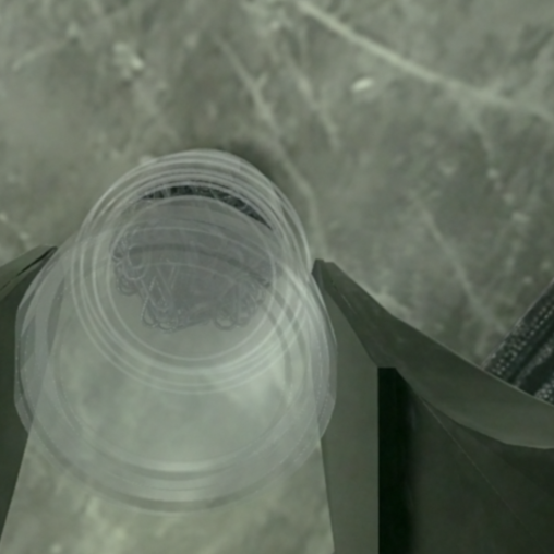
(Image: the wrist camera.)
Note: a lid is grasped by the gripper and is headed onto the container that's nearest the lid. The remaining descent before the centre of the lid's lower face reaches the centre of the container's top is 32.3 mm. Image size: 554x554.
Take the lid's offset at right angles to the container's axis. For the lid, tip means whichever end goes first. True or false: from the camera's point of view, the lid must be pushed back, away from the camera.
False

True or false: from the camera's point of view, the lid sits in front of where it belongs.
False

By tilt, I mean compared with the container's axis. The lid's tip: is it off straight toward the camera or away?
Toward, by 4°.

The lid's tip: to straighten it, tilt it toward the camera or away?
Away, by 4°.
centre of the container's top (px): (190,280)
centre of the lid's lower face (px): (177,343)
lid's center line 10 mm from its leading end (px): (172,369)
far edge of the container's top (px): (169,373)
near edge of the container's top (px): (212,183)
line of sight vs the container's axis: 19°
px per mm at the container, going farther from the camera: 4.0
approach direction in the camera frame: [0.05, -0.14, 0.99]
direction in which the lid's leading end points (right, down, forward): [0.04, -0.21, 0.98]
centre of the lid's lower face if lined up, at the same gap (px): (178,333)
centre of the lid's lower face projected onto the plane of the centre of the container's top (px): (189,288)
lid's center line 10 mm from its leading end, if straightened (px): (171,366)
